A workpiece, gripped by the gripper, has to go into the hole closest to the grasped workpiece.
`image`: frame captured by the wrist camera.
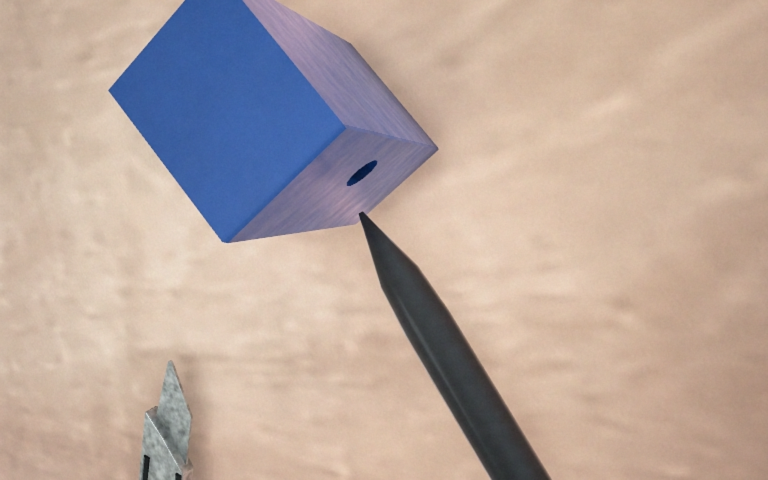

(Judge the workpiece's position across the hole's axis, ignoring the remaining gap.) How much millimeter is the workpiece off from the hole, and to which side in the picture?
4.8 mm to the left
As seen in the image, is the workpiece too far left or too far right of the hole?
Too far left
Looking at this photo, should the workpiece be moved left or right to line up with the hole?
It should be moved right.
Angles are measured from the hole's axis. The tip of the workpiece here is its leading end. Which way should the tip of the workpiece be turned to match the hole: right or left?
Left
